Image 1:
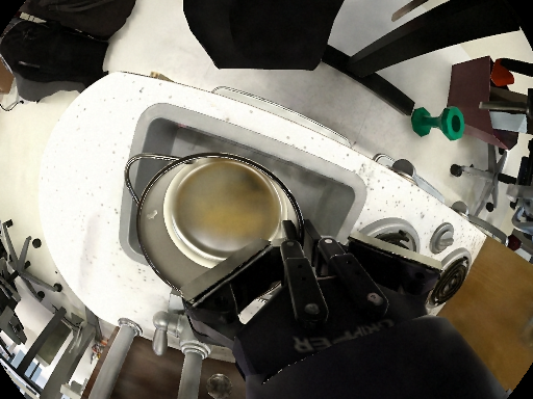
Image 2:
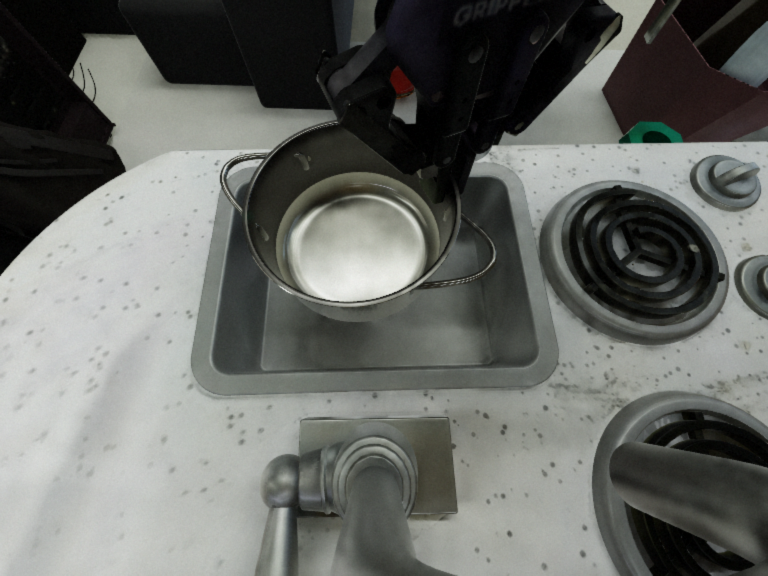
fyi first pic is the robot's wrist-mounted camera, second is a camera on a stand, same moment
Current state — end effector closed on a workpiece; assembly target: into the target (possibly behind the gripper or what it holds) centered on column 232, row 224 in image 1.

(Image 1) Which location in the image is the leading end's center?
(225, 212)
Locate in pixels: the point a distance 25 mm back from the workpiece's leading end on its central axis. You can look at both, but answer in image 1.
(222, 223)
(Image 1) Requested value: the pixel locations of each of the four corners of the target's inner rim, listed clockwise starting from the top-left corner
(150, 114), (359, 190), (299, 301), (127, 248)
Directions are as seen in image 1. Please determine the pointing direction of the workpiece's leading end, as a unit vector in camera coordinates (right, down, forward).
[-0.06, -0.31, 0.95]
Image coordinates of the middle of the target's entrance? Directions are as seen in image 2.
(373, 263)
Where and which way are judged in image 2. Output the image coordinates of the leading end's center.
(359, 249)
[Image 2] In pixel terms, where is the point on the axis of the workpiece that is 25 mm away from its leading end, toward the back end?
(357, 233)
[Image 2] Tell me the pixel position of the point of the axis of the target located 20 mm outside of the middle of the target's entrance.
(373, 251)
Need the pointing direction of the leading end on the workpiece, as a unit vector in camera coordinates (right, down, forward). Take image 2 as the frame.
[0.00, 0.34, 0.94]
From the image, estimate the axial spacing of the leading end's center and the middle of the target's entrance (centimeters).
0.30 cm
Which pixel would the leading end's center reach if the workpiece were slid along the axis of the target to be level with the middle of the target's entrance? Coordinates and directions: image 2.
(360, 251)
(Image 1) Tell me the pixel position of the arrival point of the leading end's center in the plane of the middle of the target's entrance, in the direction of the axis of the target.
(226, 211)
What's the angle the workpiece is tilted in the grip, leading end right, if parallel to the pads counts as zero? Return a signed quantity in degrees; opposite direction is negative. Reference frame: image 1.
0.0
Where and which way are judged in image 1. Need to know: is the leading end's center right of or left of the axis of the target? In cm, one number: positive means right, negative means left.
-0.93
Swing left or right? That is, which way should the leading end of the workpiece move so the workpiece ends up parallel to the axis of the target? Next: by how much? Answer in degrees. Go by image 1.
Left, 0.5°
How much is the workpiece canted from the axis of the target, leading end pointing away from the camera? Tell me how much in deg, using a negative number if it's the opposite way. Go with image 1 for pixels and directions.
-0.3
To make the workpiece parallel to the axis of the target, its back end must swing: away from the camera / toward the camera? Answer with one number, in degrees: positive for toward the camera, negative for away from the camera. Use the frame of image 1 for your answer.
+0.3
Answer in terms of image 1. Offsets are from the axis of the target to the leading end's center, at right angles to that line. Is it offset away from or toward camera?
Toward
